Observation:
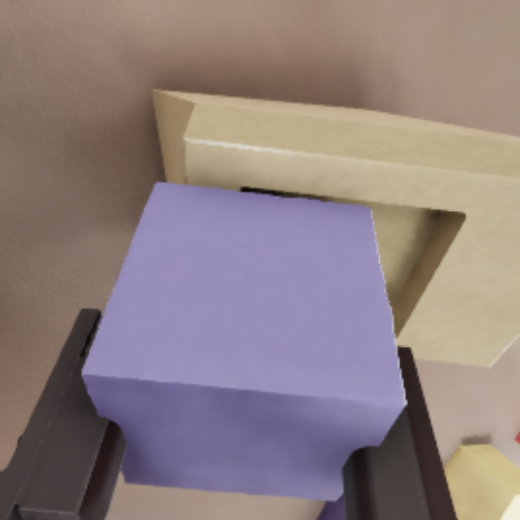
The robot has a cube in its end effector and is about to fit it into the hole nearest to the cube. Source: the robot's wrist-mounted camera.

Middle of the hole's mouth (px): x=330, y=274
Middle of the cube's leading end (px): x=254, y=264
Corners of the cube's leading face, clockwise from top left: x=154, y=179, x=372, y=204, x=328, y=326, x=166, y=308
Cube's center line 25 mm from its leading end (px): x=248, y=328
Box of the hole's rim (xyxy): [228, 185, 469, 339]
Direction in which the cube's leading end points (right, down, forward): [0.07, -0.71, 0.70]
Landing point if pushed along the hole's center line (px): x=255, y=260

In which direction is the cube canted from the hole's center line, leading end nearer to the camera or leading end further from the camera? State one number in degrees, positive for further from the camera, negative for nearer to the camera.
0

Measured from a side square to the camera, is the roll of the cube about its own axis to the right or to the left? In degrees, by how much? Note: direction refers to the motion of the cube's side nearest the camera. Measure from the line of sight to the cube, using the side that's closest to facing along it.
1° right

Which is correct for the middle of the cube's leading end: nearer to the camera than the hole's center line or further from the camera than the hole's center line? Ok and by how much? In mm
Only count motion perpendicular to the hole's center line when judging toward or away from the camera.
6.2 mm nearer

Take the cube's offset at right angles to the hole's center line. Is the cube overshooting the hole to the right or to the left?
left
